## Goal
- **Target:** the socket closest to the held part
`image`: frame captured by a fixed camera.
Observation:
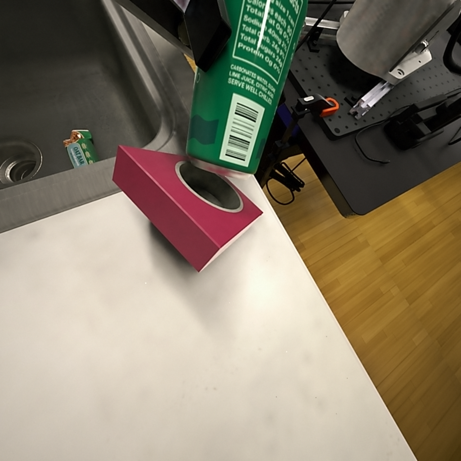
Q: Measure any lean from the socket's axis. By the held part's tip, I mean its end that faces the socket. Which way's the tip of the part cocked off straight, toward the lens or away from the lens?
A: Toward
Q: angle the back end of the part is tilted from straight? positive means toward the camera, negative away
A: -11°
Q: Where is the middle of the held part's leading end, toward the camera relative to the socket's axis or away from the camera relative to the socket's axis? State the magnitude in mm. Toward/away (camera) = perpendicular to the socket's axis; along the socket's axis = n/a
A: Can't tell exactly from this view: somewhere between 9.0 mm toward and 2.0 mm away. I'd look again from closer, or from another side.
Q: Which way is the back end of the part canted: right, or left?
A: It's canted left.
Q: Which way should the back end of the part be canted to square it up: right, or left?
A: It should be canted right.
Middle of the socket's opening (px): (212, 185)
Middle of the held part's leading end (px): (220, 171)
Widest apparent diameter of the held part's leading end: 59 px
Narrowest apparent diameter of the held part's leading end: 6 px
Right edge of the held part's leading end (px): (247, 179)
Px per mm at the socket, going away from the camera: 0.4
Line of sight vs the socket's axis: 68°
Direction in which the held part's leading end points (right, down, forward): [-0.26, 0.87, 0.42]
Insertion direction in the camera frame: [-0.56, 0.65, 0.52]
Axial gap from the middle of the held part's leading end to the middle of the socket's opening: 14.1 mm
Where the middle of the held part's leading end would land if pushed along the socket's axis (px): (212, 185)
